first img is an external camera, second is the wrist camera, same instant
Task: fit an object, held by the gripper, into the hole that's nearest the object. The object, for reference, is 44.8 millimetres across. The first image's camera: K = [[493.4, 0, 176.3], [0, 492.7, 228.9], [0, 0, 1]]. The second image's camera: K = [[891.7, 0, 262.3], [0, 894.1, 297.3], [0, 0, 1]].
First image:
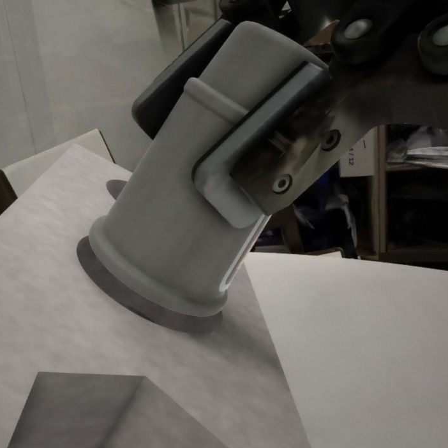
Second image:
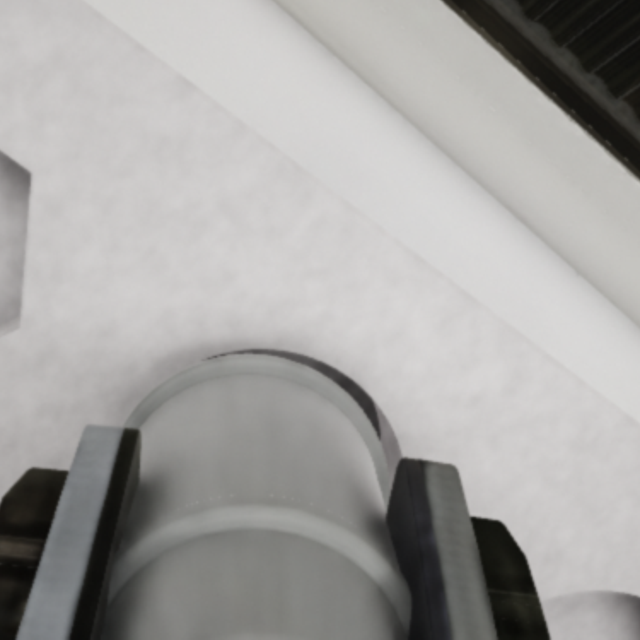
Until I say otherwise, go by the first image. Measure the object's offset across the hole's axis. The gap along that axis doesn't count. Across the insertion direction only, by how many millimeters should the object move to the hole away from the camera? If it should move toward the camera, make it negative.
+3.8 mm
